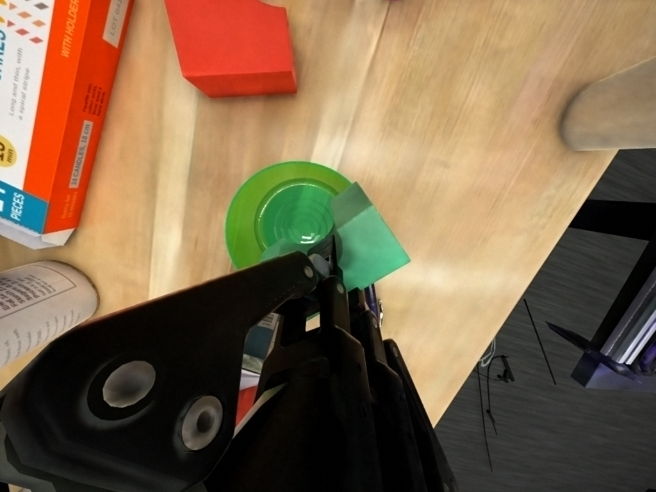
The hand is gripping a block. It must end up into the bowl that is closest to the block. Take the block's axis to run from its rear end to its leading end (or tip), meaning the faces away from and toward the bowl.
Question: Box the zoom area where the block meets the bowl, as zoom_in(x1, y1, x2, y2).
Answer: zoom_in(190, 10, 550, 370)
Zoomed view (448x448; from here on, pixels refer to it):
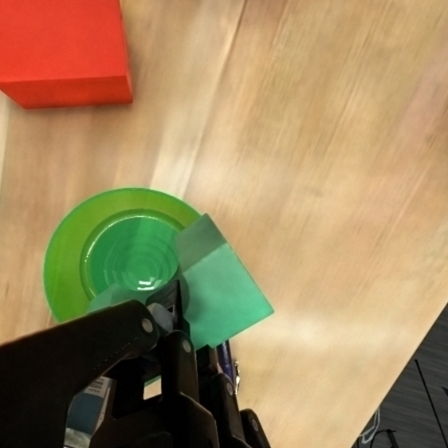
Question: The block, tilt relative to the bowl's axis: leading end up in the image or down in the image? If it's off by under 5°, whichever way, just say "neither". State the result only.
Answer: Up
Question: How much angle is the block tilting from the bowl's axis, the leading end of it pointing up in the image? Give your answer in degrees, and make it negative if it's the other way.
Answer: 15
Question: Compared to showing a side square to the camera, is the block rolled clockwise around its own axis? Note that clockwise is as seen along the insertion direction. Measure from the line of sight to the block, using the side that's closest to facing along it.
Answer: No
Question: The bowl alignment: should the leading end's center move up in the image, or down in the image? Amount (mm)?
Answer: Down, 9 mm
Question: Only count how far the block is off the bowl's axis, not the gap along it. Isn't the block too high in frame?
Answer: Yes
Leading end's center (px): (166, 285)
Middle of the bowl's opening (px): (137, 286)
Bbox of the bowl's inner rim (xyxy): [45, 189, 226, 364]
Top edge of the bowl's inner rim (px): (133, 189)
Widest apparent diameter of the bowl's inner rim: 182 px
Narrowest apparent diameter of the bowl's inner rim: 173 px
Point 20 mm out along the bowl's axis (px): (134, 296)
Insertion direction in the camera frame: [-0.04, -0.30, 0.95]
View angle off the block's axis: 31°
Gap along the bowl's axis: 32 mm
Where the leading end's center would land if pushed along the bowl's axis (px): (165, 272)
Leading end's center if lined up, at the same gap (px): (132, 302)
